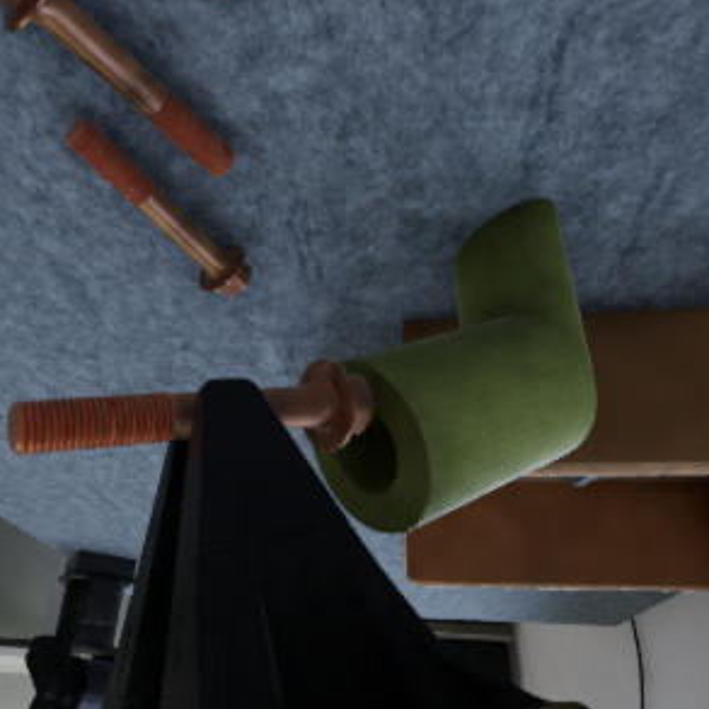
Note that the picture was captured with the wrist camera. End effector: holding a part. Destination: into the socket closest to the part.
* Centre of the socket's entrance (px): (363, 448)
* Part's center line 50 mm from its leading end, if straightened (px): (153, 467)
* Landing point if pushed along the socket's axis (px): (368, 398)
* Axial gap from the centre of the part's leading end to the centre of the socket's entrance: 4.1 mm
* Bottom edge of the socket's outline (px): (380, 494)
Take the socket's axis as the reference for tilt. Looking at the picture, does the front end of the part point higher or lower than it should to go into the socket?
lower
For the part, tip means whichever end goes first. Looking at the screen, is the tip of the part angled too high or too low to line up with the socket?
Too low
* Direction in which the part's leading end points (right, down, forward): [0.86, -0.03, 0.52]
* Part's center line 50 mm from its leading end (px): (146, 418)
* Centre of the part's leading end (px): (355, 402)
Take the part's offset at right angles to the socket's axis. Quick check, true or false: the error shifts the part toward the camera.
True
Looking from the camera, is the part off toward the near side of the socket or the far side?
Near side
